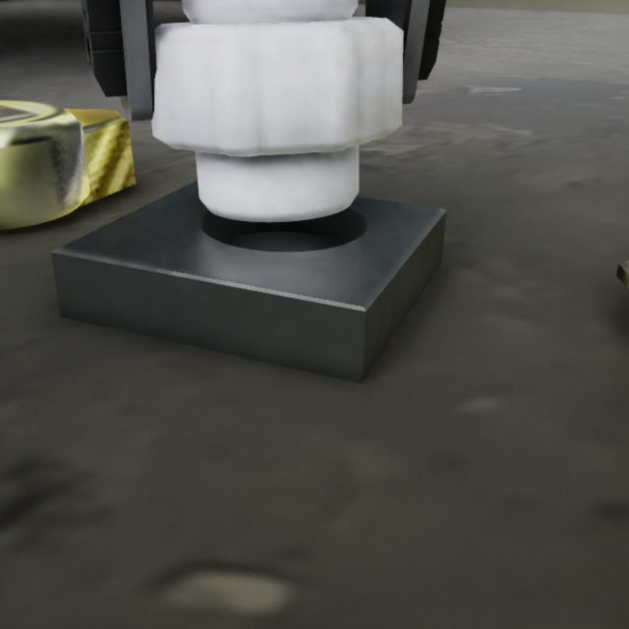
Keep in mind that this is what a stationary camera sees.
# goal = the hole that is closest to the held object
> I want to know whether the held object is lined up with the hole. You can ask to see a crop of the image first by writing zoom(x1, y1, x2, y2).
zoom(80, 0, 440, 360)
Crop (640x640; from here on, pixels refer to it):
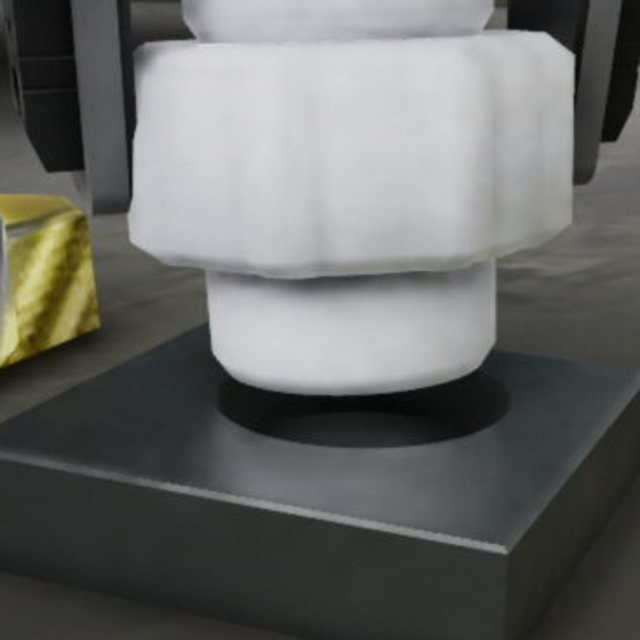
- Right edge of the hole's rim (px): [510, 396]
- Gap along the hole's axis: 4.1 mm
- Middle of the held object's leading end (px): [355, 360]
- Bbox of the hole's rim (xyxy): [213, 351, 510, 448]
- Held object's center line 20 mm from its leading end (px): [349, 227]
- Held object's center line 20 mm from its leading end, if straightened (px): [355, 228]
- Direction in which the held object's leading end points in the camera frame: [0.03, 0.92, 0.38]

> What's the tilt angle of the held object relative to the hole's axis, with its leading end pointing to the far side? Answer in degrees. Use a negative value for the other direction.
-3.2

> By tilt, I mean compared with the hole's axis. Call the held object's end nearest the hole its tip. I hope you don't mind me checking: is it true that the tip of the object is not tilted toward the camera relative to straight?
No
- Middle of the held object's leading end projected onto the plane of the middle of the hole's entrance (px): [355, 386]

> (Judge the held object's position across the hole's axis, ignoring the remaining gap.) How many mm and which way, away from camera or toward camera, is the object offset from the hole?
4.2 mm away from the camera.

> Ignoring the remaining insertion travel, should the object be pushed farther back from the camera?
No.
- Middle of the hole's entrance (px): [363, 394]

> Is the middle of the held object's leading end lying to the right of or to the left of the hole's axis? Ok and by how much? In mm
Left, 1.3 mm

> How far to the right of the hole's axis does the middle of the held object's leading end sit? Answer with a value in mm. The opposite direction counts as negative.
-1.3
